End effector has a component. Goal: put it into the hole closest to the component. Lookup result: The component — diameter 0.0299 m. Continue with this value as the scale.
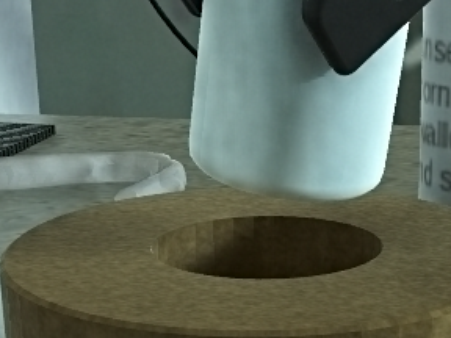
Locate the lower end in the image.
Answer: (285, 171)

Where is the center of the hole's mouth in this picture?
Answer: (267, 244)

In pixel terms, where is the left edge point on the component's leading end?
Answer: (189, 158)

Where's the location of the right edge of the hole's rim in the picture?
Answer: (383, 243)

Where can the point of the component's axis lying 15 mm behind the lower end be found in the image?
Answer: (297, 75)

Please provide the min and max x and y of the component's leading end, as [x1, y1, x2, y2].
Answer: [189, 140, 378, 205]

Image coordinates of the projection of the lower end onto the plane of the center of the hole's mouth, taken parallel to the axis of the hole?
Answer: (285, 229)

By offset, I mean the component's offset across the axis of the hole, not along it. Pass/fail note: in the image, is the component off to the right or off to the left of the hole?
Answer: Off to the right

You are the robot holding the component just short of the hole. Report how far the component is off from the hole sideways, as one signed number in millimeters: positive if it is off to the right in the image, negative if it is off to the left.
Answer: +2.8 mm

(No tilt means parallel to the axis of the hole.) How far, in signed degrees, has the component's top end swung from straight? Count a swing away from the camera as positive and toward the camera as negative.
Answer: -6°

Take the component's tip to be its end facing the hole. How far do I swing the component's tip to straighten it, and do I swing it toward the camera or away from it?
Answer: 6°, toward the camera

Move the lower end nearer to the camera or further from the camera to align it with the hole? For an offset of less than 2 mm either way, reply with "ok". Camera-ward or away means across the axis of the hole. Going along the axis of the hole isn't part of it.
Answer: nearer

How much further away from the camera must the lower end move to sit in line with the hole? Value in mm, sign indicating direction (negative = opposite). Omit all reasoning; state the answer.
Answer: -8.5

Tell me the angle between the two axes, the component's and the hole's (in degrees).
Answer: 10 degrees
